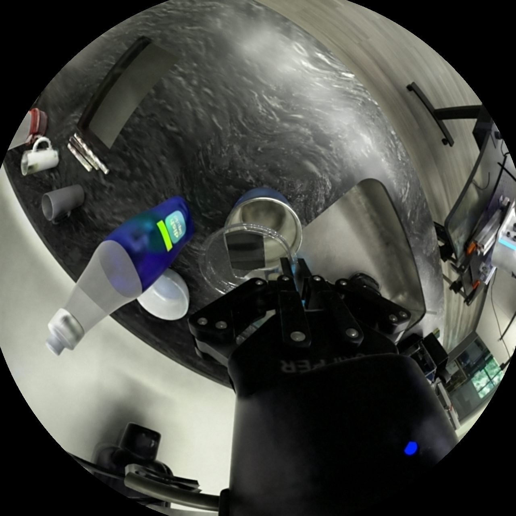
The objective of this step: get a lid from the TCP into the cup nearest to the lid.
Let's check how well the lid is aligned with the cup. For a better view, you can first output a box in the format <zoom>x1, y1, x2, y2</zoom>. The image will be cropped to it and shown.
<zoom>170, 160, 340, 330</zoom>
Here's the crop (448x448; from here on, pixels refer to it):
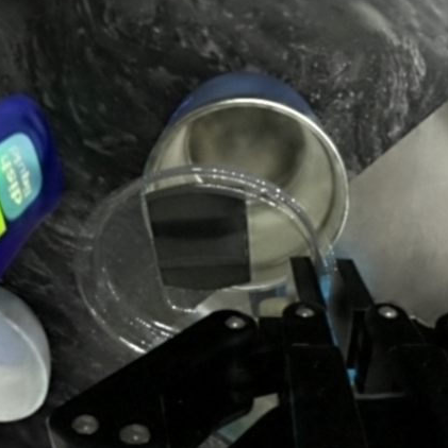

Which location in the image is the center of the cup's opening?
(245, 203)

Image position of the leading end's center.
(206, 260)

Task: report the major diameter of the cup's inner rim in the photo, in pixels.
196 px

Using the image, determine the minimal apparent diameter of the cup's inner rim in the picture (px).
181 px

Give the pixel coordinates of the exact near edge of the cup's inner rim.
(252, 105)

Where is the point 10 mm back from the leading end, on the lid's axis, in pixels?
(204, 278)

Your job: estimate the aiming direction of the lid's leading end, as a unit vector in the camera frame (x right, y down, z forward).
[0.03, -0.62, 0.79]

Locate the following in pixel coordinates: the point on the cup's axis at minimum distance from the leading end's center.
(247, 240)

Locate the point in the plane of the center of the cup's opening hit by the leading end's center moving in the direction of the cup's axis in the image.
(211, 220)

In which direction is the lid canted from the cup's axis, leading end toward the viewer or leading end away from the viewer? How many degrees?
toward, 10.3°

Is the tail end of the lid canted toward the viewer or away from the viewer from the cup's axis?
away

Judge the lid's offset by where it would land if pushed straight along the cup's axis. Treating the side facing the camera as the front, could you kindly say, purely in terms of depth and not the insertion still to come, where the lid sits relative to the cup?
Behind it

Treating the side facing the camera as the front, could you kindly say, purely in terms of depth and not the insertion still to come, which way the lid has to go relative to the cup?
Toward the front

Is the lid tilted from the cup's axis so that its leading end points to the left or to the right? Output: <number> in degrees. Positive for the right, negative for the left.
0.3
